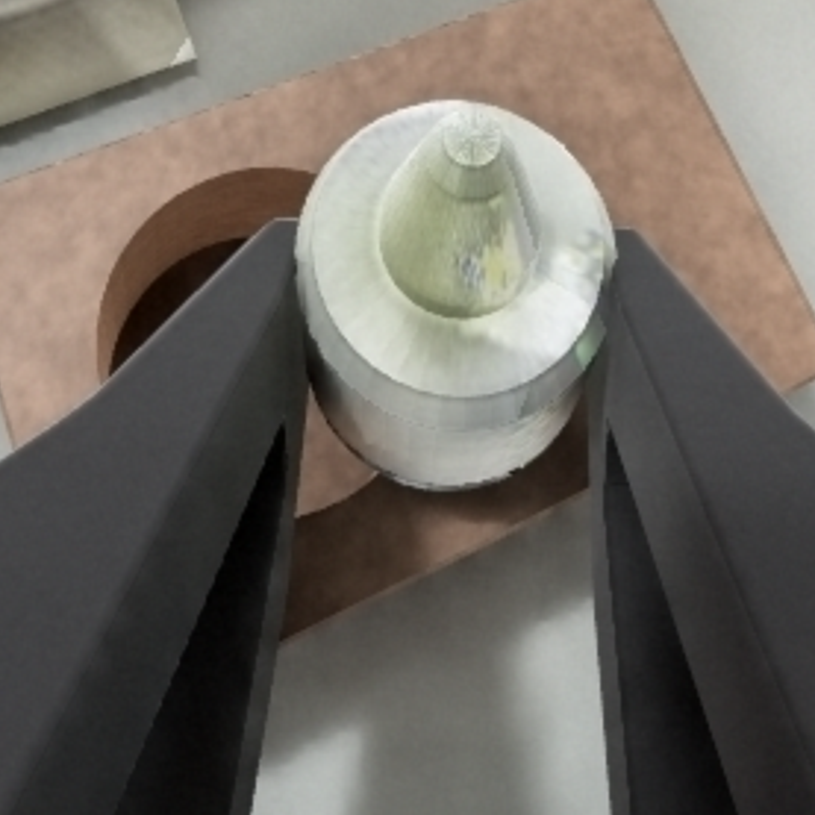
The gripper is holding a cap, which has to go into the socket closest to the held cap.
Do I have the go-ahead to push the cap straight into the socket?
No. Tilt the cap's upper end 8° right and 6° down in the image, pivoting on its lower end. Shift the cap 13.6 mm left. Then guide it straight in.
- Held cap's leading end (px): (444, 340)
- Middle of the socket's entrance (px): (268, 334)
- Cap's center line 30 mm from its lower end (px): (455, 190)

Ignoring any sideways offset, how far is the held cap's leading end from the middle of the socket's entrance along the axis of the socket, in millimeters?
Unclear when looking along the axis: roughly 4 to 18 mm. A look from the side would help.
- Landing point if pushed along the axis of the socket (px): (430, 357)
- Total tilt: 10°
